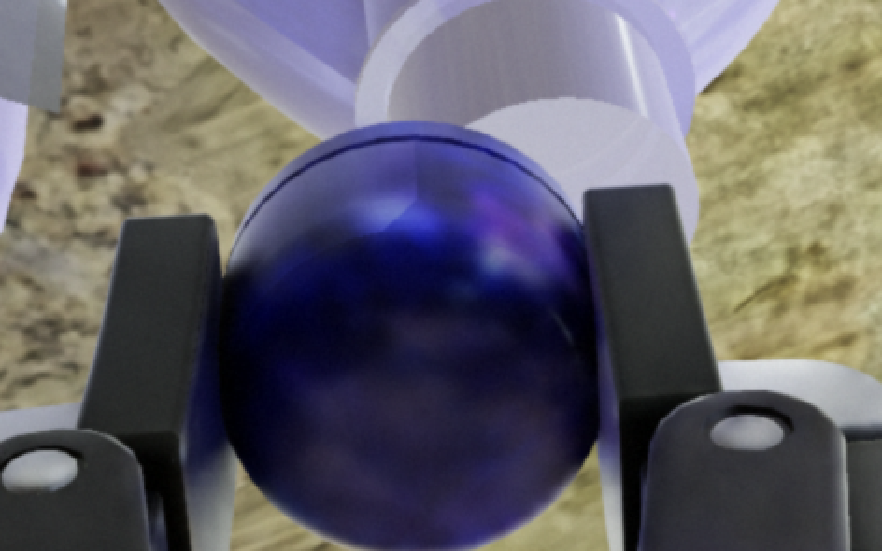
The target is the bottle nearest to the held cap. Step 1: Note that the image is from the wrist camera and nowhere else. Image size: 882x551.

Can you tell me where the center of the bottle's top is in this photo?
(551, 221)
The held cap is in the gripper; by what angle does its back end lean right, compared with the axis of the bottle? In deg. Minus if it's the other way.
-2
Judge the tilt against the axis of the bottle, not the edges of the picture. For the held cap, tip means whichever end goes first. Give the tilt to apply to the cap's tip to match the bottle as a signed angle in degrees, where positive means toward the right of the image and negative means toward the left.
-2°
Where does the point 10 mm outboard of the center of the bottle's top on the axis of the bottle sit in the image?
(567, 295)
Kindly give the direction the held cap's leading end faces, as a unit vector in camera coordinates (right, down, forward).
[-0.07, -0.40, 0.91]
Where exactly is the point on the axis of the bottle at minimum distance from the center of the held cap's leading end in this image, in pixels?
(565, 287)
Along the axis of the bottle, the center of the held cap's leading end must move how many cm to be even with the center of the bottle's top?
0.90 cm
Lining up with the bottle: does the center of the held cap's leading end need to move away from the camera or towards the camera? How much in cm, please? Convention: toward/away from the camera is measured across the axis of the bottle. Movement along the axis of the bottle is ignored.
Away, 0.23 cm
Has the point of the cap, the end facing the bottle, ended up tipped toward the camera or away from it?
Away from it
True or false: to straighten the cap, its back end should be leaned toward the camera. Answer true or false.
false
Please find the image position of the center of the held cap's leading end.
(413, 291)
